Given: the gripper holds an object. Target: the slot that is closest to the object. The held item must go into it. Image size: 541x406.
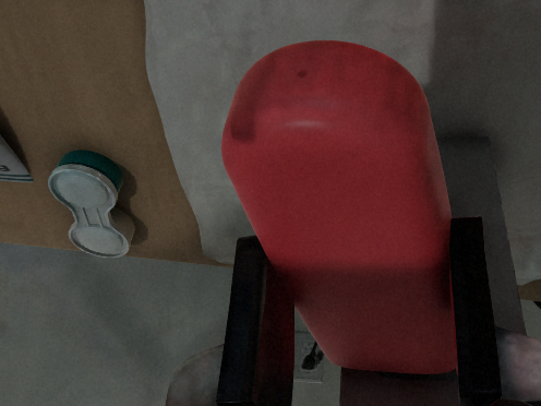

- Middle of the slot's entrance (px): x=435, y=349
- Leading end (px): x=392, y=340
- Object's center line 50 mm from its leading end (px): x=365, y=261
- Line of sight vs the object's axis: 22 degrees
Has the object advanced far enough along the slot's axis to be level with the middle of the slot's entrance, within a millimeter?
No
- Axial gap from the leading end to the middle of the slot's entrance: 8.0 mm
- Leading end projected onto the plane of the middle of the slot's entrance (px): x=391, y=351
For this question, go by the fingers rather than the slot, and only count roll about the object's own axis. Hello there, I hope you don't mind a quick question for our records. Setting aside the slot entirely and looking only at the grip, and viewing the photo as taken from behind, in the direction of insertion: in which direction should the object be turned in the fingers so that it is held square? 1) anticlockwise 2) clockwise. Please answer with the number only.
1
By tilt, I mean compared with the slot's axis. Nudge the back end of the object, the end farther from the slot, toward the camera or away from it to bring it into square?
Away from it
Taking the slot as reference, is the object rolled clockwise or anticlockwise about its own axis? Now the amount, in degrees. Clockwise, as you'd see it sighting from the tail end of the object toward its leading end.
Clockwise, 7 degrees
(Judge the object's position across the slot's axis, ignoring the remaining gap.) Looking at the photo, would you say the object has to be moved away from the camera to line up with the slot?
Yes
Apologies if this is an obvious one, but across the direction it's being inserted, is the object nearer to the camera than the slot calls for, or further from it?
nearer
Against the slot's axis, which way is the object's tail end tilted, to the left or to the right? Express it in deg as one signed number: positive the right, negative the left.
-8
